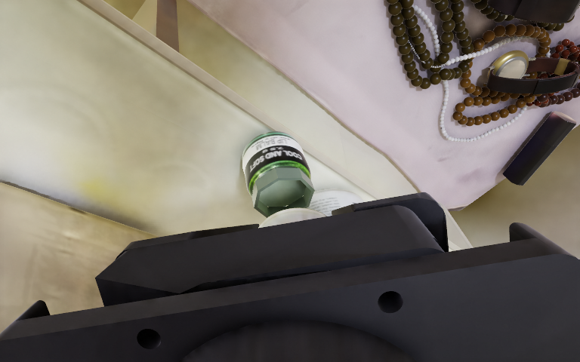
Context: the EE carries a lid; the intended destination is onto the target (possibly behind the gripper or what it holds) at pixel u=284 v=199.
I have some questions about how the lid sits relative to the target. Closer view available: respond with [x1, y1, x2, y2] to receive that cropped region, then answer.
[220, 160, 360, 300]
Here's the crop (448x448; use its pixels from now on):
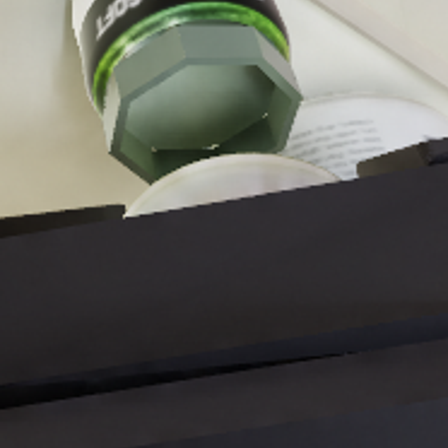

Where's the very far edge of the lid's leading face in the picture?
[265, 331]

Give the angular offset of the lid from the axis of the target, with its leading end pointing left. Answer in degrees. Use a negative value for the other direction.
-8

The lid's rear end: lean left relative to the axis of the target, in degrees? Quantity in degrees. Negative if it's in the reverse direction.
8

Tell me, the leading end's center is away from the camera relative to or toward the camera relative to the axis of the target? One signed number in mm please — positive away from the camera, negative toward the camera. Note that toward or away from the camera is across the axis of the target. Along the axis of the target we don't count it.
0

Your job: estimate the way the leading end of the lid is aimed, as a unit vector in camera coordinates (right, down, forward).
[-0.06, -0.62, 0.78]

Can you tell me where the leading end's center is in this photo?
[244, 248]

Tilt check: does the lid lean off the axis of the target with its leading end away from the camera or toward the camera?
away

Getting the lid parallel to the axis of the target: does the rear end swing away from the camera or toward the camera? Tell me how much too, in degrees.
away, 8 degrees

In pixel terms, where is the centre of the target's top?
[205, 125]

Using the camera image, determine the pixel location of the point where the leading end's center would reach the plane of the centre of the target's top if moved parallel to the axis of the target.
[207, 123]

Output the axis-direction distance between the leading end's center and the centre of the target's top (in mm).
22 mm

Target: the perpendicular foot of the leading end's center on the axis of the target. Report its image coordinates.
[242, 250]
